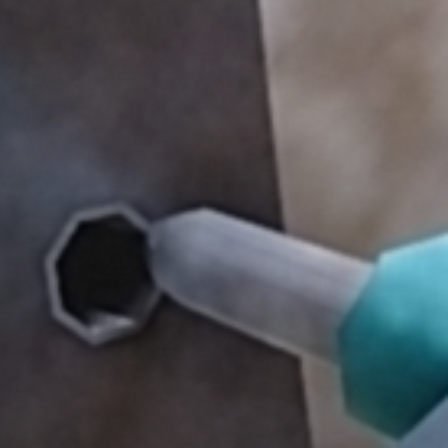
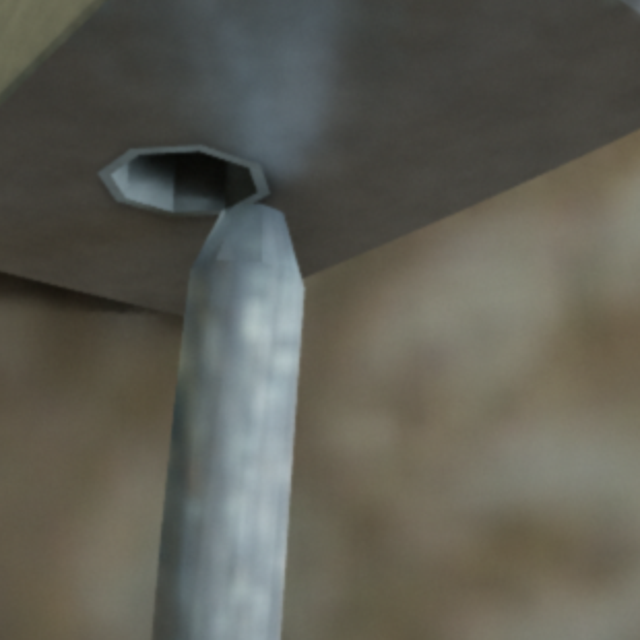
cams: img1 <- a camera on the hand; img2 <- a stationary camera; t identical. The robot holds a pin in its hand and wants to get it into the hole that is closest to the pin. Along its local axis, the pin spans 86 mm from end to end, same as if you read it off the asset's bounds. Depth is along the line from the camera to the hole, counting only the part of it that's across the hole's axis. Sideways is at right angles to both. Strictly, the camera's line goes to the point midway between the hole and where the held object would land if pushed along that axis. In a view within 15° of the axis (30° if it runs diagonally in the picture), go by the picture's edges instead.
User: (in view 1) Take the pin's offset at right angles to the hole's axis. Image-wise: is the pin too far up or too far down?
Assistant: Too far up

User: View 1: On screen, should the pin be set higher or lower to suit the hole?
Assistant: lower

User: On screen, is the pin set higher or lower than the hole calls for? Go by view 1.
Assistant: higher

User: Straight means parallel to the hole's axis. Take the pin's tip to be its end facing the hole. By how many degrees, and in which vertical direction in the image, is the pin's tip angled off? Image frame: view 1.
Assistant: 5° up

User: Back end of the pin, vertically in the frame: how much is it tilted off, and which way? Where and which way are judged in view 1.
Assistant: 5°, down

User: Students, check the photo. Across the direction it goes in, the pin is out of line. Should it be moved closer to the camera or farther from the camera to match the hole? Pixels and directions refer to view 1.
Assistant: Closer

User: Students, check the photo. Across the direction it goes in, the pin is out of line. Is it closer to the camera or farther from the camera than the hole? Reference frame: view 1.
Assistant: Farther

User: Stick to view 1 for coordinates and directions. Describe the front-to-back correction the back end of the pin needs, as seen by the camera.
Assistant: Leaning away from the camera

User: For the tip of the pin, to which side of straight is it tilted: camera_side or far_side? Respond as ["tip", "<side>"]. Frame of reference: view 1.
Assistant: ["tip", "far_side"]

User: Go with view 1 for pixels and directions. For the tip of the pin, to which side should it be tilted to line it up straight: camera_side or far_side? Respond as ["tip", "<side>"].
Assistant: ["tip", "camera_side"]
